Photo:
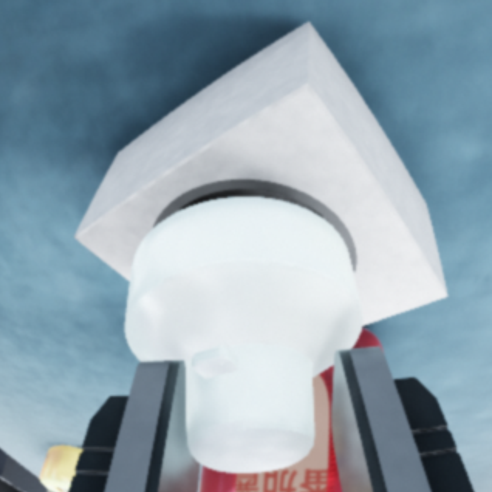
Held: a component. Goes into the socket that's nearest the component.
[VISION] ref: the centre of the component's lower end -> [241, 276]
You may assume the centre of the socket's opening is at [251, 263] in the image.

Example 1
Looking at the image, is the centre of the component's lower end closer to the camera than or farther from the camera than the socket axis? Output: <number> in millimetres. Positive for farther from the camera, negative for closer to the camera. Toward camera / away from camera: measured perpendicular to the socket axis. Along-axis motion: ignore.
-11.9
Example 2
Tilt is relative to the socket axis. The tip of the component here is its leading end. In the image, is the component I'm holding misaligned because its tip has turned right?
No
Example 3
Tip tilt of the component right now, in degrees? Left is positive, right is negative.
+9°
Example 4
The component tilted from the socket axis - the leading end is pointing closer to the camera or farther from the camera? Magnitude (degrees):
closer, 2°
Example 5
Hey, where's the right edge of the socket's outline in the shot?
[343, 277]
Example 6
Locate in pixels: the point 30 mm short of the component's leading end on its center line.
[250, 425]
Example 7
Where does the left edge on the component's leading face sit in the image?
[132, 275]
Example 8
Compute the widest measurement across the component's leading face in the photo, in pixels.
217 px
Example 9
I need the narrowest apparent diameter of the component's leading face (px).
138 px
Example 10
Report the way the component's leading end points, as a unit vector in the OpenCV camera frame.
[-0.07, -0.80, 0.59]
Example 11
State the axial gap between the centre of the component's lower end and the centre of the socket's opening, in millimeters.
14.8 mm
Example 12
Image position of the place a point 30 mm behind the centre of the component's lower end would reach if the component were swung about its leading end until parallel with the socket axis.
[219, 421]
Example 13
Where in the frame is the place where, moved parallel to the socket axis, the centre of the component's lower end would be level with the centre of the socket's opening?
[249, 225]
